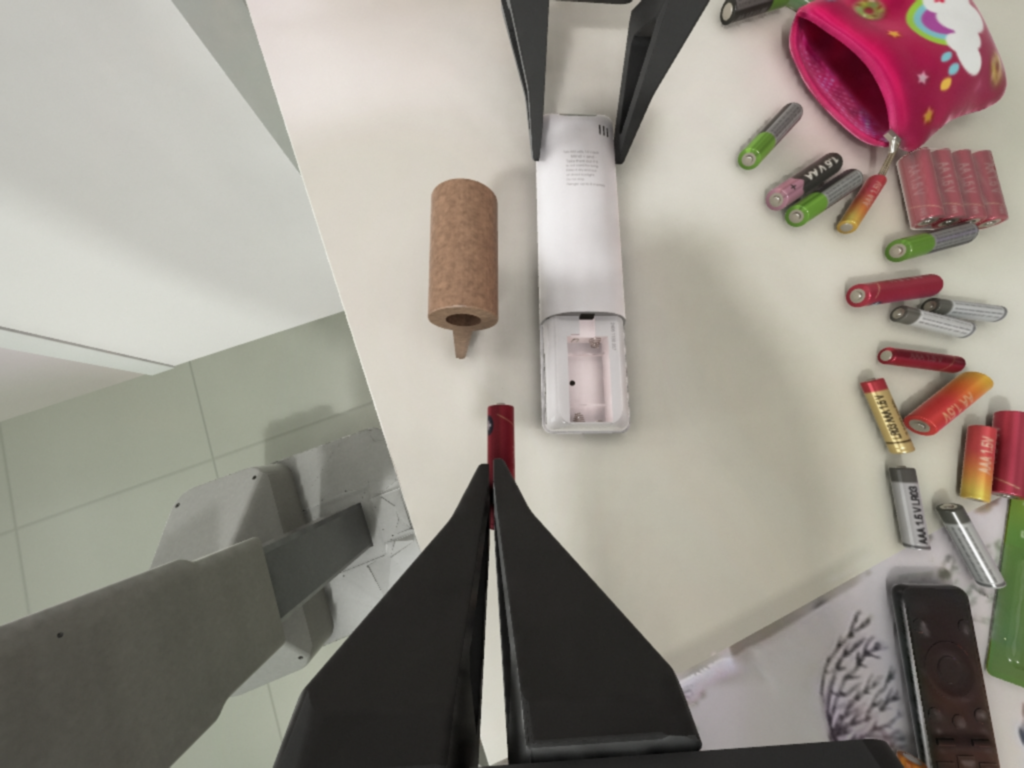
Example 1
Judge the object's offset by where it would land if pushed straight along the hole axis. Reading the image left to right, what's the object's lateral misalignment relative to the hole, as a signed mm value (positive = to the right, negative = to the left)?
+14.2 mm
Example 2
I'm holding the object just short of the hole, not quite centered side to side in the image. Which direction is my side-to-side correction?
Leftward.
